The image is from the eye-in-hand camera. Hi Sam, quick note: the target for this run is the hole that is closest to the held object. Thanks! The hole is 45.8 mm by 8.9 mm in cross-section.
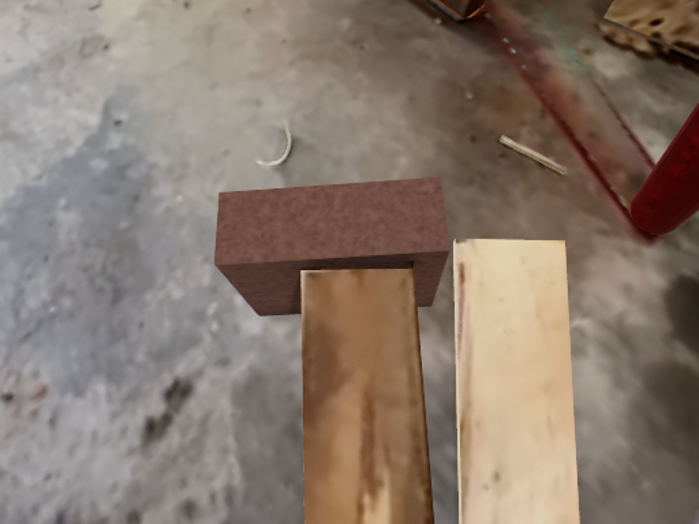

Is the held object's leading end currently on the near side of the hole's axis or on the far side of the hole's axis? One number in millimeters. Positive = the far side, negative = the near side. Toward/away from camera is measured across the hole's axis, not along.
-2.0

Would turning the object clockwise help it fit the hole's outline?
No.
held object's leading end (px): (357, 271)
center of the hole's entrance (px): (357, 268)
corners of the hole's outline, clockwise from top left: (299, 267), (414, 260), (413, 268), (302, 275)
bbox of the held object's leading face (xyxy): [300, 265, 414, 276]
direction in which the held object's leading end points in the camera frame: [-0.04, -0.92, 0.38]
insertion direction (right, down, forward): [-0.04, -0.92, 0.38]
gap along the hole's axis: 2.2 mm
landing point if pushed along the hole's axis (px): (357, 266)
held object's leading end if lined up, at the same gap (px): (357, 273)
